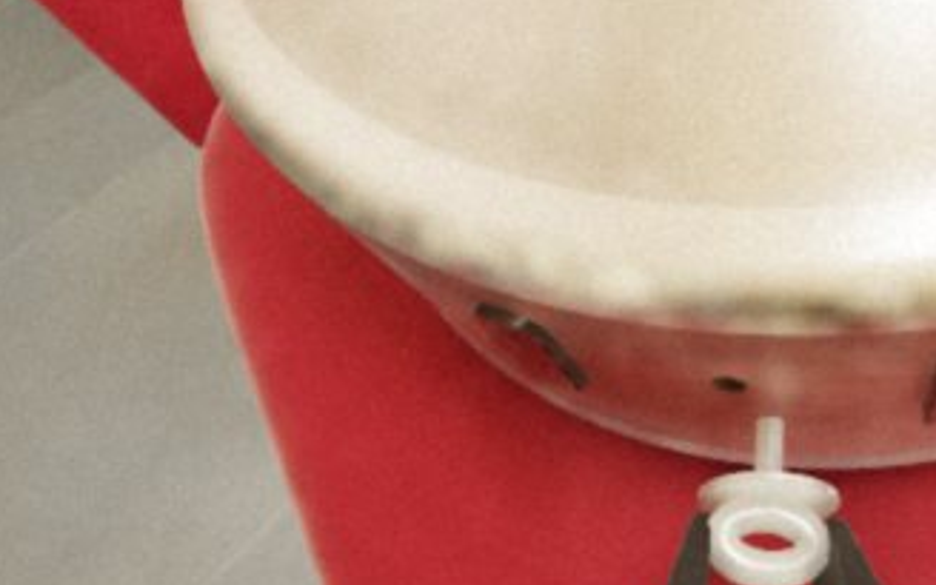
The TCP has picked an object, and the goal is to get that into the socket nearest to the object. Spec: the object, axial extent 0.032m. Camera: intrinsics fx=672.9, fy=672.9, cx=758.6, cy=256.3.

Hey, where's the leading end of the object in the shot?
(769, 421)
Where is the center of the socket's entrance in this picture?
(729, 385)
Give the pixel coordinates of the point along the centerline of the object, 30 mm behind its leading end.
(766, 580)
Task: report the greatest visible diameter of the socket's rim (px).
32 px
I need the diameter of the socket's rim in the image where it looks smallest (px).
10 px
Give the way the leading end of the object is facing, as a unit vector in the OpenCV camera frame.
[0.03, -0.79, 0.61]
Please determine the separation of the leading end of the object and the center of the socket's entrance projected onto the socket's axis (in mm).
4 mm
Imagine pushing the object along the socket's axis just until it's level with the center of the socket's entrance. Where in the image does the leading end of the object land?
(771, 405)
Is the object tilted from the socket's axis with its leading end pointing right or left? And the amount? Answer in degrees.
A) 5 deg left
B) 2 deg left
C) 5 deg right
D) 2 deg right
A
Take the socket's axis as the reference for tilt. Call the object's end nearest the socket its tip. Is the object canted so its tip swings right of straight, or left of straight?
Left
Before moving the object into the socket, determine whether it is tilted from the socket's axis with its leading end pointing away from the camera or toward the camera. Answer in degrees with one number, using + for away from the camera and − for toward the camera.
9
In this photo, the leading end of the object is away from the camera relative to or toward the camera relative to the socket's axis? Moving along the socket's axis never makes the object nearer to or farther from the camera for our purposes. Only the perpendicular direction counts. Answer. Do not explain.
Away
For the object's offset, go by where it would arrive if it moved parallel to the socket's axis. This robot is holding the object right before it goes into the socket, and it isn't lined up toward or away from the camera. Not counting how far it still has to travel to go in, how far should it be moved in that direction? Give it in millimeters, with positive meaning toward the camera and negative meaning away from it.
+9 mm
